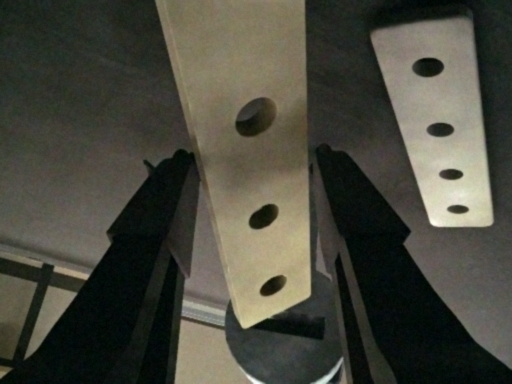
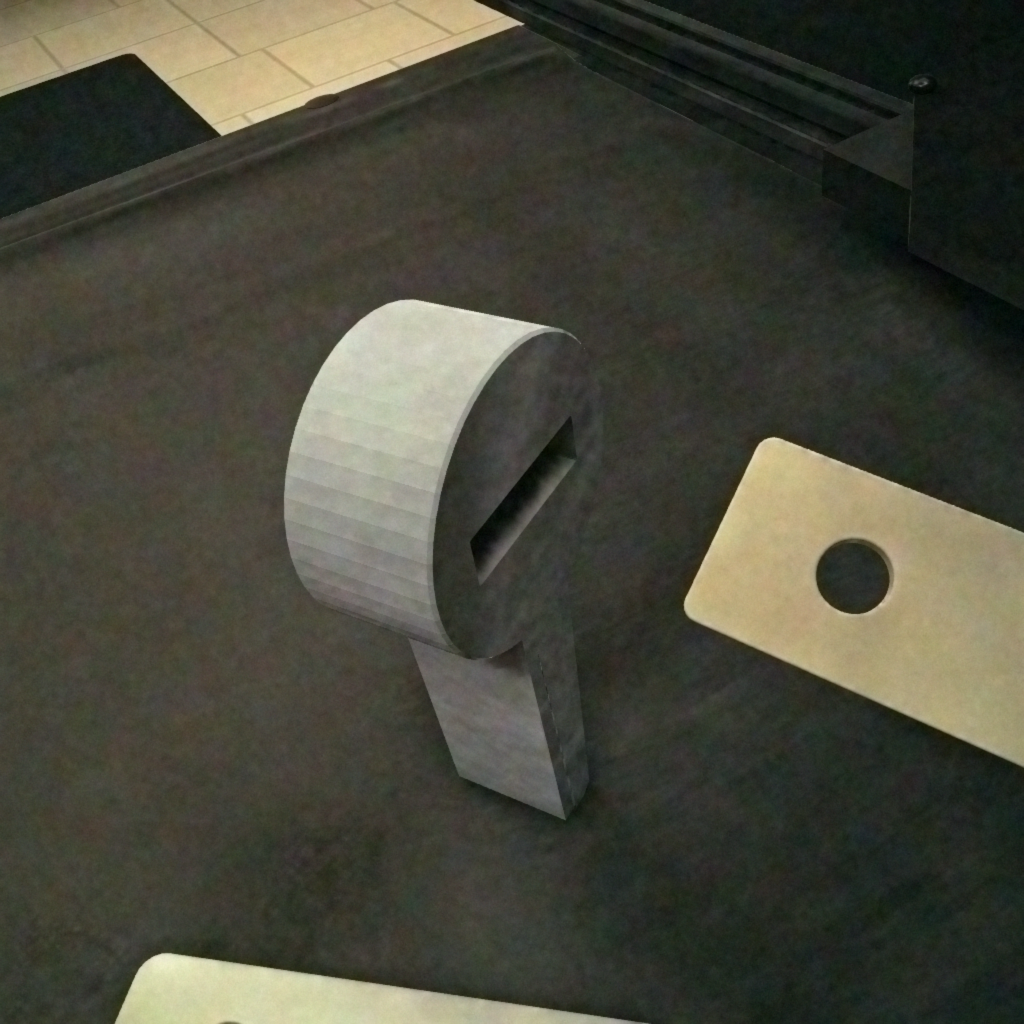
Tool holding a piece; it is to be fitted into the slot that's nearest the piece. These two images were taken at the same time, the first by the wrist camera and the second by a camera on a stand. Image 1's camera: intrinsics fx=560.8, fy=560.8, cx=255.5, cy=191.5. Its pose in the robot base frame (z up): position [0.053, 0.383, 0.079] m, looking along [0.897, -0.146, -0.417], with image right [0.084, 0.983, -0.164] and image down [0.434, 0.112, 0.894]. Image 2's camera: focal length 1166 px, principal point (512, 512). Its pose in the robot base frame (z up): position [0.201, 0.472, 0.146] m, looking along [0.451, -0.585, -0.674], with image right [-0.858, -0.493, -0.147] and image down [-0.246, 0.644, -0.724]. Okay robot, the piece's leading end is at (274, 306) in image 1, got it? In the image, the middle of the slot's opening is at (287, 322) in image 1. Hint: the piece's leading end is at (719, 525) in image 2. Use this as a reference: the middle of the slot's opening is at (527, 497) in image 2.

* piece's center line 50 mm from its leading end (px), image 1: (263, 220)
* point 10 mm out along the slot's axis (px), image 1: (286, 316)
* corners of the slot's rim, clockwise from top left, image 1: (252, 305), (326, 317), (323, 340), (248, 327)
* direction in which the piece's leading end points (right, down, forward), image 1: [0.08, 0.65, 0.76]
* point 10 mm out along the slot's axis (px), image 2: (586, 514)
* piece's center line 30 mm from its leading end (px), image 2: (931, 615)
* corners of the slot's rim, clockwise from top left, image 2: (571, 414), (577, 459), (480, 587), (469, 541)
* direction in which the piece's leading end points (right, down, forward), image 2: [-0.89, -0.39, 0.24]
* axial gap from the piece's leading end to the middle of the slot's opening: 29 mm
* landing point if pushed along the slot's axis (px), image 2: (537, 476)
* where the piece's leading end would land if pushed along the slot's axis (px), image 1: (278, 324)
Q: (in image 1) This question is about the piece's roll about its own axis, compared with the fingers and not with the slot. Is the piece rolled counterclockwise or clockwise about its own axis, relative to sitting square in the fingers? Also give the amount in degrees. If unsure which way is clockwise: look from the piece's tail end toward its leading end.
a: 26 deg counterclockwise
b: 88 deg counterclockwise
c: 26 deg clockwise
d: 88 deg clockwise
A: a
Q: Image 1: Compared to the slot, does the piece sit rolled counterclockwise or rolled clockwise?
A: counterclockwise
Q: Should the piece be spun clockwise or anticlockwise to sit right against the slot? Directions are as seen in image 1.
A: clockwise
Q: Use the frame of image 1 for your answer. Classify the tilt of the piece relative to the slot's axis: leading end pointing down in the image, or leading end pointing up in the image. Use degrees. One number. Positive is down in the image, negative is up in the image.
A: 15
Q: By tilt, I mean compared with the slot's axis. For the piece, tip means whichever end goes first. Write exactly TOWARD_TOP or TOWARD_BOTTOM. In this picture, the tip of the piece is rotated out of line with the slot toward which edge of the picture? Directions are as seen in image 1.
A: TOWARD_BOTTOM
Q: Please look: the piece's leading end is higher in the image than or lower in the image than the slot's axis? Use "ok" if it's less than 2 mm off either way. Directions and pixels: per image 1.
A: ok
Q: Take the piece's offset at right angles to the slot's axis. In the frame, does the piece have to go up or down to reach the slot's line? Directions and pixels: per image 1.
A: It has to go up in the frame.
